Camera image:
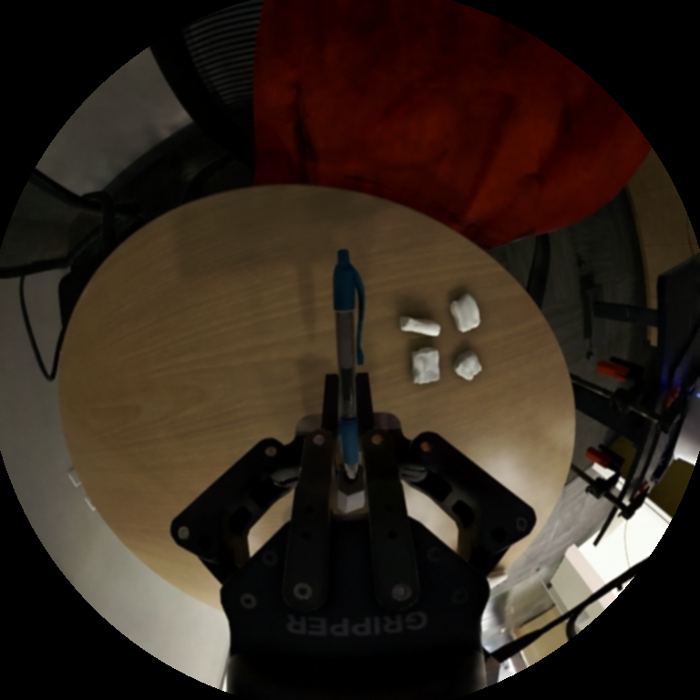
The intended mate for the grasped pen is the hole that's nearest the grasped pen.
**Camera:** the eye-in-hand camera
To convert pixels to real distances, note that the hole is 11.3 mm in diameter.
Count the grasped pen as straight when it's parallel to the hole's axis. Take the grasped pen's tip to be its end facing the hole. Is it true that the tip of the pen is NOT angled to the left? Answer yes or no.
yes
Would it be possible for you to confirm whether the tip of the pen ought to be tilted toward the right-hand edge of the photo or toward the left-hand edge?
It ought to be tilted toward the left-hand edge.
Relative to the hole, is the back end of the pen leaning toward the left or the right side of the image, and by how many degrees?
Toward the left side, 6 degrees
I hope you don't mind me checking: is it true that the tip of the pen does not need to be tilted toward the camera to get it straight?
Yes
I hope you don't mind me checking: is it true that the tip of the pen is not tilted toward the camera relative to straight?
No
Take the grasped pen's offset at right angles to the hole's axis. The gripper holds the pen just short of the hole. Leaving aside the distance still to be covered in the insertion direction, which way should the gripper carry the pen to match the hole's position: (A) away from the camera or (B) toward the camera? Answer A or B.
A
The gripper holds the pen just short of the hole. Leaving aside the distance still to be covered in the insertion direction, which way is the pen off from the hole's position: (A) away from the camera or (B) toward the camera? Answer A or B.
B
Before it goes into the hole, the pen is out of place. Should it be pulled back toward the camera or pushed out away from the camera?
Pushed out
